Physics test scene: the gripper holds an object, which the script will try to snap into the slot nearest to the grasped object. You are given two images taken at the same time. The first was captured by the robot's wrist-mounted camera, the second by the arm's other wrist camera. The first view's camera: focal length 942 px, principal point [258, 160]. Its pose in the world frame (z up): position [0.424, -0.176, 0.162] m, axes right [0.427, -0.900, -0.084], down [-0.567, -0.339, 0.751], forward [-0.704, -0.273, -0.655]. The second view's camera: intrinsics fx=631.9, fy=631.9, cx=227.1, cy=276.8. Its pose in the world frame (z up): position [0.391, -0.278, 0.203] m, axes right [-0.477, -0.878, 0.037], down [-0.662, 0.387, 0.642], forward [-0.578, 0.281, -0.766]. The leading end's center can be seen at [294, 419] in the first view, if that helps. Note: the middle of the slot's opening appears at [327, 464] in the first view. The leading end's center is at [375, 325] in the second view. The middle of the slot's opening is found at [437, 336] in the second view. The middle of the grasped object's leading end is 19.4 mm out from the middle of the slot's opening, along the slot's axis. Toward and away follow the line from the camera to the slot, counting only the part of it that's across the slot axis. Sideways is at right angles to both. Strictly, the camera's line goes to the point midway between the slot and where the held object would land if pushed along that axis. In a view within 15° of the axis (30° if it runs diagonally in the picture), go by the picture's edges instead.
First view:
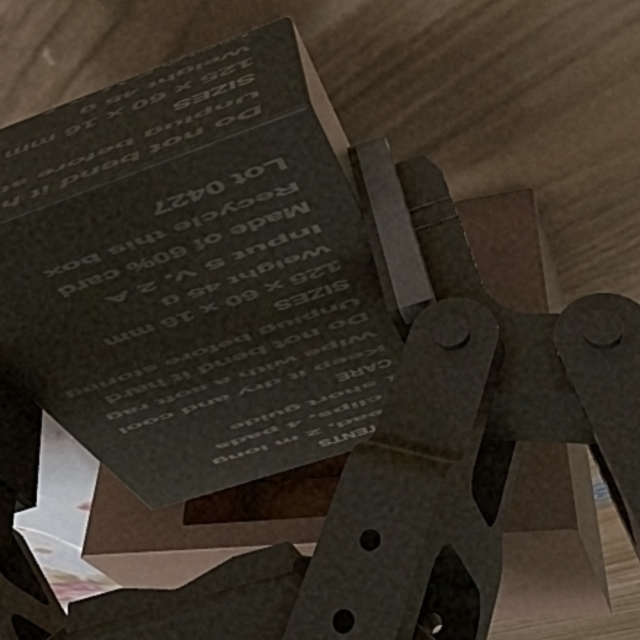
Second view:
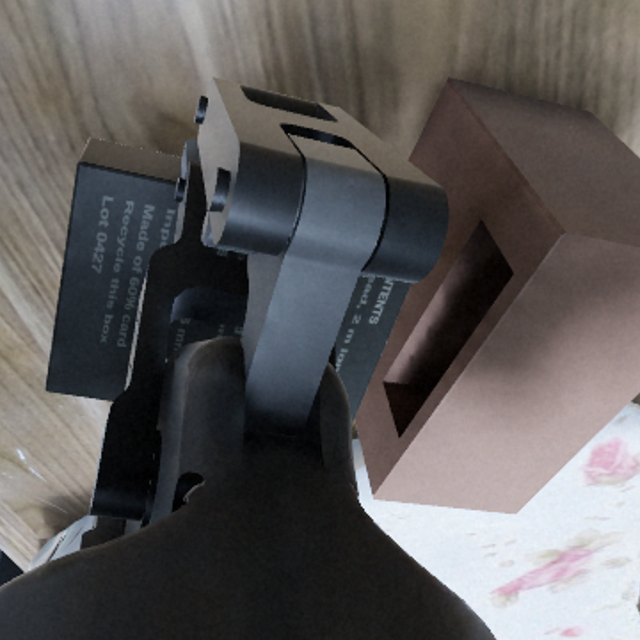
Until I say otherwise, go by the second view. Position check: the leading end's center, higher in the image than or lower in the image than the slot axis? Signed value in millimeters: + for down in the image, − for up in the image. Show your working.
Leading end at [375, 325], slot at [437, 336]
Gap along the axis ≈ 19.4 mm
Pushed straight in, it lands at [434, 334]
Its miss has a component of 1.2 px up in the image
Scale that way ≈ 3.29 px/mm
Offset = 1.2 / 3.29 = 0.4 mm
Answer: -0.4
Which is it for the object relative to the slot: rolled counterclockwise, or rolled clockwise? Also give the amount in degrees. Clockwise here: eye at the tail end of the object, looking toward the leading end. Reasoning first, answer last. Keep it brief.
Across its leading end, its midline runs from [339, 414] to [418, 220]
Matched to the slot, that would run from [334, 397] to [426, 233]
So it's rolled about 12° counterclockwise
Answer: 12° counterclockwise
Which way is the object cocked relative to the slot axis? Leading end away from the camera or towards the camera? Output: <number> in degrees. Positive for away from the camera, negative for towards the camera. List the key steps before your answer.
If it were straight, the object would be seen about 66° from end-on
It's seen about 67° from end-on
Its tail end leans 67 - 66 = 1° away from the camera, so its leading end points towards the camera
Answer: -1
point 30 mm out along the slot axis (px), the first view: [280, 404]
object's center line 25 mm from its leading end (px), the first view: [251, 360]
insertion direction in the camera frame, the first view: [0.38, 0.63, 0.68]
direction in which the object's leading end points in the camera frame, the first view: [0.37, 0.65, 0.66]
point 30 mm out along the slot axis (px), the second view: [344, 321]
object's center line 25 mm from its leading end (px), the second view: [296, 310]
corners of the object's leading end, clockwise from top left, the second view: [405, 205], [432, 236], [346, 438], [331, 392]
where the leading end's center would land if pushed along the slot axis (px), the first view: [323, 457]
